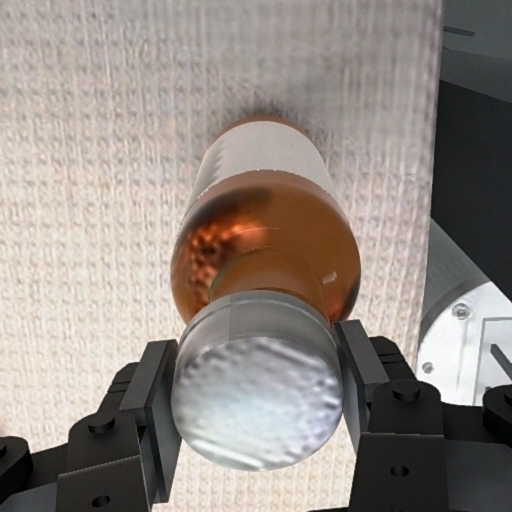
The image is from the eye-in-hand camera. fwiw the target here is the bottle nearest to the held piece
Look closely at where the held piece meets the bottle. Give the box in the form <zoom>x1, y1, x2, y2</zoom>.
<zoom>130, 220, 420, 510</zoom>
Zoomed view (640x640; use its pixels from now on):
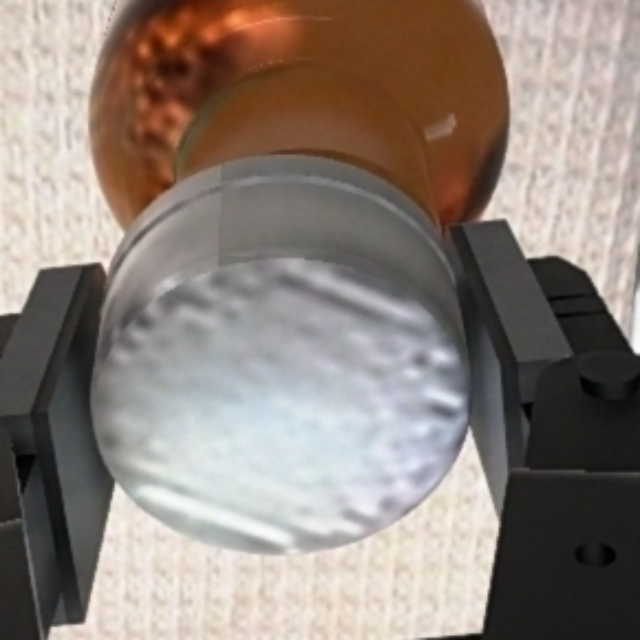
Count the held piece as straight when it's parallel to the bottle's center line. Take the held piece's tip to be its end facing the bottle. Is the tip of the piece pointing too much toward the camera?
Yes
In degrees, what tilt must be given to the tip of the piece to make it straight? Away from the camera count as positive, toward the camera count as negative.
+4°
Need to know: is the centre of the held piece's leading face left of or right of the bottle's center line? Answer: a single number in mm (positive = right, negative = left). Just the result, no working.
-3.1
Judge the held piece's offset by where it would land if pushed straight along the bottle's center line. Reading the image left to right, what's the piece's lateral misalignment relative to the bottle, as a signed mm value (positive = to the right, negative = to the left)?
-3.1 mm
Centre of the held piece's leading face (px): (281, 308)
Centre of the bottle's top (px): (305, 278)
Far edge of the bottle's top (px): (313, 398)
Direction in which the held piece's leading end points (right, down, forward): [-0.03, -0.43, 0.90]
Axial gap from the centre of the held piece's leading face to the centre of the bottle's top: 6.1 mm
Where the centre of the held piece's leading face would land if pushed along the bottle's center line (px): (279, 281)
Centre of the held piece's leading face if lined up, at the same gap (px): (307, 305)
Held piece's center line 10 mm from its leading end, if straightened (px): (284, 357)
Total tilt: 4°
